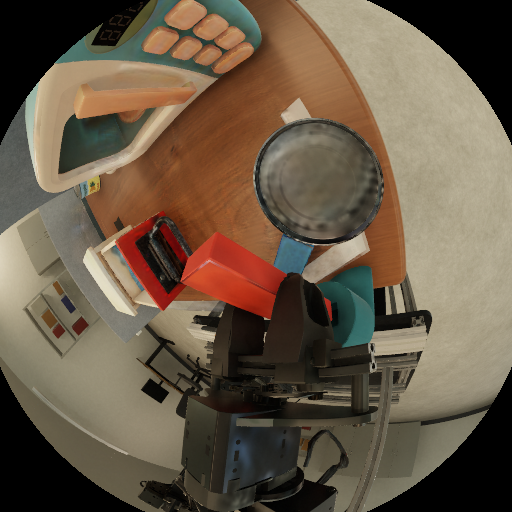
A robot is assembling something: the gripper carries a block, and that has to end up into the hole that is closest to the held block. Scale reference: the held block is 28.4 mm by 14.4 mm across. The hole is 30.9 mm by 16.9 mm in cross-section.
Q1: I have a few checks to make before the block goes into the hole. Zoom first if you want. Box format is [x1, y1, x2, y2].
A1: [150, 210, 370, 430]
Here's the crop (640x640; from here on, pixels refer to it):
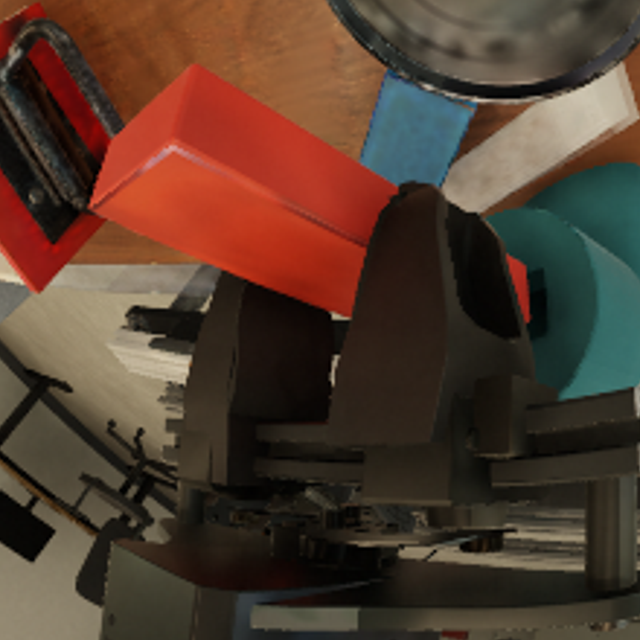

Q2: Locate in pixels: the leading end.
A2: [477, 308]

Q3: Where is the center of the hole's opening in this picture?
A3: [493, 316]

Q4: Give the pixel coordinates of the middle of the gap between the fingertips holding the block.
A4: [356, 223]

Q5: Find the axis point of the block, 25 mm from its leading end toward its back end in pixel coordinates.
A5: [412, 278]

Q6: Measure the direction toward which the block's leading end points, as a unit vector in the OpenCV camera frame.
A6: [0.74, 0.45, 0.50]

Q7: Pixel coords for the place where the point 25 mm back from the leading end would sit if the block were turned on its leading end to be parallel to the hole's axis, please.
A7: [404, 278]

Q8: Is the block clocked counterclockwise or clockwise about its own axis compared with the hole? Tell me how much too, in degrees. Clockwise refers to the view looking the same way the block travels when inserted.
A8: counterclockwise, 1°

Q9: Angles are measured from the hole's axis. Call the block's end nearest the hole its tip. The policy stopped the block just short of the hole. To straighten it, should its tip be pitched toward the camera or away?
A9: Its tip should be pitched toward the camera.

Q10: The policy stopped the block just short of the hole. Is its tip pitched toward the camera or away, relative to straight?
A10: Its tip is pitched away from the camera.

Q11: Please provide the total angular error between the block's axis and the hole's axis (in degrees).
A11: 5°
